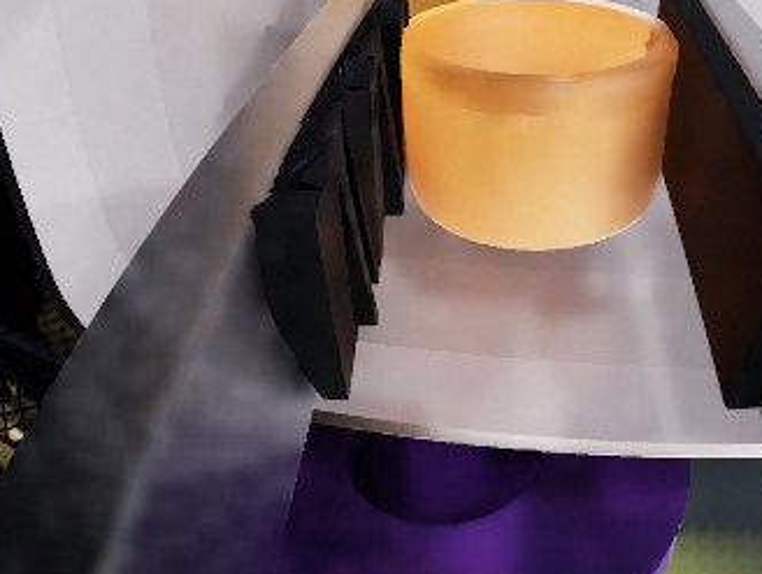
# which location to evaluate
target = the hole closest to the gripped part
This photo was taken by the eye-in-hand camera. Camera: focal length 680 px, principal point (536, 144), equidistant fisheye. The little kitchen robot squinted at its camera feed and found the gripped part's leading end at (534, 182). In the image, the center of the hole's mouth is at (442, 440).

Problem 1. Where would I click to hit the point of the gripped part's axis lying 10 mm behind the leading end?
(535, 106)

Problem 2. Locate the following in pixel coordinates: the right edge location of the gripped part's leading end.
(654, 177)

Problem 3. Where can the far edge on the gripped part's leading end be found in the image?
(524, 128)

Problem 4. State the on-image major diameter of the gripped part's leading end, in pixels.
246

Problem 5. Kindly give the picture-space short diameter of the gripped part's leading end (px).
127

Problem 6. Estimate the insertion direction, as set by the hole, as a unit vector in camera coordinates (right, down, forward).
[-0.01, 0.90, 0.44]

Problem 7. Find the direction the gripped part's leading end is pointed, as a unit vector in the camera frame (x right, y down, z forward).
[-0.01, 0.89, 0.46]

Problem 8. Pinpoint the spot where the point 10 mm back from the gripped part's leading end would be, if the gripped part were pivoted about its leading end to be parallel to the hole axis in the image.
(535, 106)

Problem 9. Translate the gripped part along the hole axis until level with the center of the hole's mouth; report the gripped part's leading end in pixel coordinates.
(532, 426)

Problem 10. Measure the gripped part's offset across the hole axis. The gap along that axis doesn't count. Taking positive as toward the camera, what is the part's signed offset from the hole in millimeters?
-2 mm

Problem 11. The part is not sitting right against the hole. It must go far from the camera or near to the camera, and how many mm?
Near to the camera, by 2 mm.

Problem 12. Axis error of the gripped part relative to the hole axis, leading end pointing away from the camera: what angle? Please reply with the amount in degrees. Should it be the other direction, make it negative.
1

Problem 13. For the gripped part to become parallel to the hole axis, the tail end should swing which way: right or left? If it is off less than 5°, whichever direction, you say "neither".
neither
